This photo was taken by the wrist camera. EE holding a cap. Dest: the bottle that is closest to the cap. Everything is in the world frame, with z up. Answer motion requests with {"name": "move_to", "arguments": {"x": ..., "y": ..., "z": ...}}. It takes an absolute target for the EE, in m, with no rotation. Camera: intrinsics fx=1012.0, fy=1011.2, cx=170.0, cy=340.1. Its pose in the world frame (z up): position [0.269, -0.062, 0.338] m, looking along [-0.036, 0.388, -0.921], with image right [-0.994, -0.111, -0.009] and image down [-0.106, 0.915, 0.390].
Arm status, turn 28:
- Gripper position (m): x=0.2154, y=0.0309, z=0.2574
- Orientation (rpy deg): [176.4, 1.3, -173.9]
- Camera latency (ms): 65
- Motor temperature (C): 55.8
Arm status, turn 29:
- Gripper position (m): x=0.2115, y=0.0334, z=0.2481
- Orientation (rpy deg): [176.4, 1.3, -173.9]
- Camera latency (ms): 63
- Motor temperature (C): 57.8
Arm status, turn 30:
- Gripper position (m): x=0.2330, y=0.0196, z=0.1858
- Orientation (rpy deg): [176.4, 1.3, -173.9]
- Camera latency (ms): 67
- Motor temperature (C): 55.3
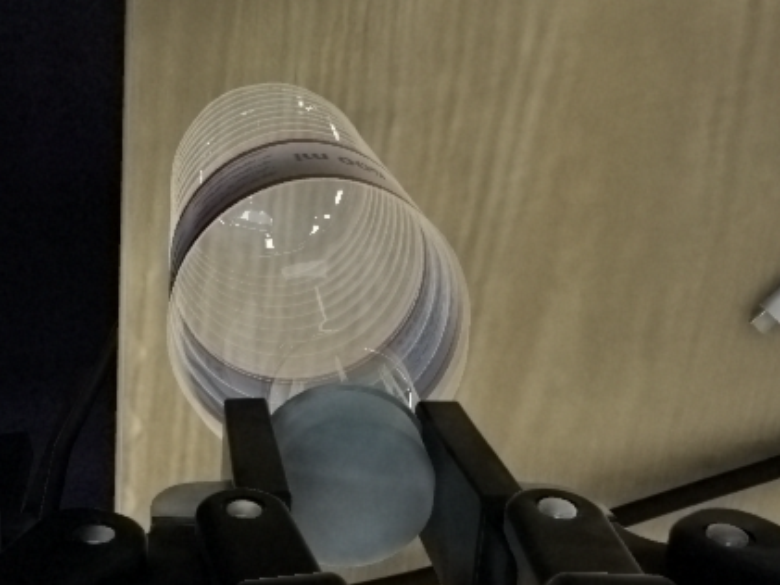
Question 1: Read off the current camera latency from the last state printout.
67 ms
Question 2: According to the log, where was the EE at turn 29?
x=0.2115, y=0.0334, z=0.2481
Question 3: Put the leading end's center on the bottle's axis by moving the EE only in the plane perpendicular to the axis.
{"name": "move_to", "arguments": {"x": 0.2309, "y": 0.0163, "z": 0.1858}}
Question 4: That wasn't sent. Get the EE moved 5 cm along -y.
{"name": "move_to", "arguments": {"x": 0.2330, "y": -0.0304, "z": 0.1858}}
